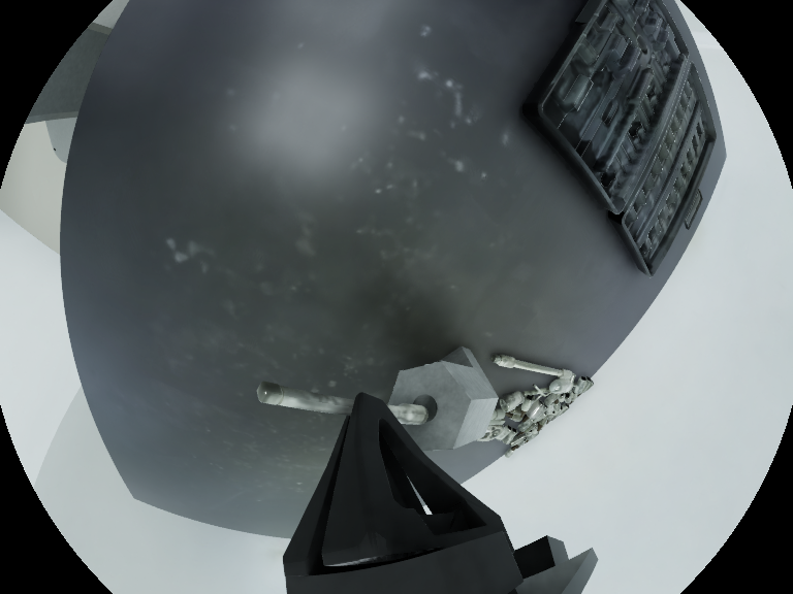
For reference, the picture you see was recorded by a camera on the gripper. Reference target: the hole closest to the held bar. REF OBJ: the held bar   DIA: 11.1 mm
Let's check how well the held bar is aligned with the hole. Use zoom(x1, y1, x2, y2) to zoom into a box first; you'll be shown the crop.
zoom(380, 370, 490, 480)
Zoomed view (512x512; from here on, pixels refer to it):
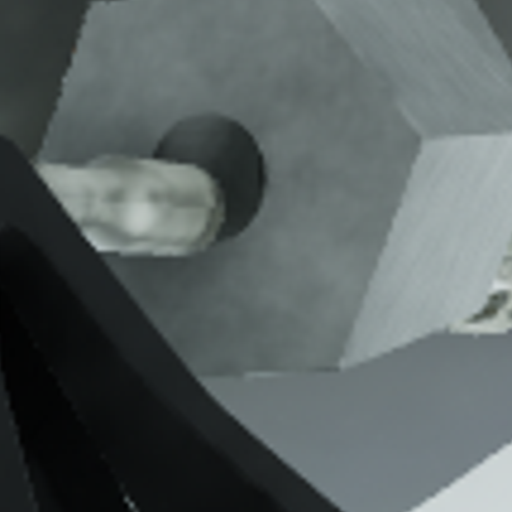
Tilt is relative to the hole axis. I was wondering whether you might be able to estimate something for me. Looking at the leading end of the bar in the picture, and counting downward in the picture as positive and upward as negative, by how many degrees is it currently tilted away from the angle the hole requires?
+5.4°
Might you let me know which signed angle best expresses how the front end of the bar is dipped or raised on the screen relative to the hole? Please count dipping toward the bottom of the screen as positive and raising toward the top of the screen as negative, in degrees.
+5.4°
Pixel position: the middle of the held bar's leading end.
(191, 209)
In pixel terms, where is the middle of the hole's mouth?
(206, 178)
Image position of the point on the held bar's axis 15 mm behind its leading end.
(118, 203)
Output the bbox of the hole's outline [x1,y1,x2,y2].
[149, 111, 266, 244]
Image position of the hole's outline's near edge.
(266, 172)
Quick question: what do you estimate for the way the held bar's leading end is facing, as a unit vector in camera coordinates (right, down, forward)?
[0.63, 0.37, 0.69]
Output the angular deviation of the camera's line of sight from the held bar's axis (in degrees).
34.2
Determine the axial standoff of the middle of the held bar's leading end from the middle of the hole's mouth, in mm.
5.0
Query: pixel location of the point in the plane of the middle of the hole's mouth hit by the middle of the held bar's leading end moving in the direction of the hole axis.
(211, 207)
